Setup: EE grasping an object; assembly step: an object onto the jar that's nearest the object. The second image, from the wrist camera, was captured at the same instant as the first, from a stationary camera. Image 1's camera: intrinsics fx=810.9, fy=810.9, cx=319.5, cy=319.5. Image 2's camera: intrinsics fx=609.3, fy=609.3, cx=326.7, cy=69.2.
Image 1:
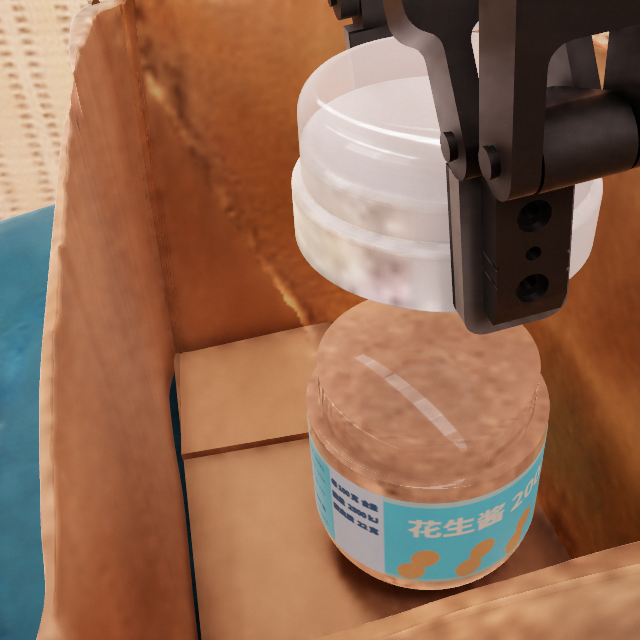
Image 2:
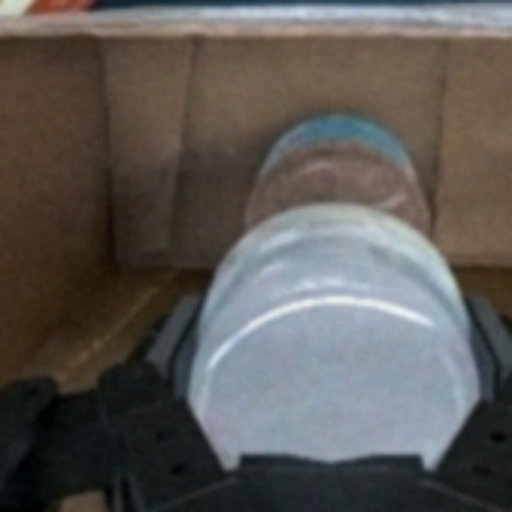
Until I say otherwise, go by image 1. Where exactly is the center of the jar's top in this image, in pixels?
(426, 355)
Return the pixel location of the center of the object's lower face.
(440, 223)
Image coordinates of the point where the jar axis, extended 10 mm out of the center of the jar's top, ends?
(427, 327)
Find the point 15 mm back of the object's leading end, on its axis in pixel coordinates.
(444, 167)
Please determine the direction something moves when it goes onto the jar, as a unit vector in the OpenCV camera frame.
[0.06, 0.78, 0.63]
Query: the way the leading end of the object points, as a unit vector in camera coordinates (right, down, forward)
[0.04, 0.78, 0.62]
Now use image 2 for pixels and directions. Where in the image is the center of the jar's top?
(336, 248)
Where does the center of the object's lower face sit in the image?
(334, 323)
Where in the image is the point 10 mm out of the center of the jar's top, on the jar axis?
(336, 261)
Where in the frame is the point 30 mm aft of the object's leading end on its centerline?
(334, 397)
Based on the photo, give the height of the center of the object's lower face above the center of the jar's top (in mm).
42.7 mm
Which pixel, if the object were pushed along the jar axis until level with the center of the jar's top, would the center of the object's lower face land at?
(335, 255)
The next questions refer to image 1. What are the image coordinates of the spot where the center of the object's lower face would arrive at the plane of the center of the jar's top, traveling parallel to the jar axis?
(436, 355)
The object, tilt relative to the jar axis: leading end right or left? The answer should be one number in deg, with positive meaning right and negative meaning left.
-1
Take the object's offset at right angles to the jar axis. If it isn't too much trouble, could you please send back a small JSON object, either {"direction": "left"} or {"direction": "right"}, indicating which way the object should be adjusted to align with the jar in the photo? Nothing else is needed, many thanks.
{"direction": "left"}
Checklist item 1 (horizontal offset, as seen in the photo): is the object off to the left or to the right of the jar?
Right
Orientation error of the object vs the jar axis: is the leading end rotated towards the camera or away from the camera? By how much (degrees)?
Towards, 1 degree
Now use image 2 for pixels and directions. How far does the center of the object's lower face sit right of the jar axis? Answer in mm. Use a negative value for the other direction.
-0.6
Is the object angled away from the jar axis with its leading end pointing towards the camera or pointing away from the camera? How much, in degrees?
Towards, 1 degree
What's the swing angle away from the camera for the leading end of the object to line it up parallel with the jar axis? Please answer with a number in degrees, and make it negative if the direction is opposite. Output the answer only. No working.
+1
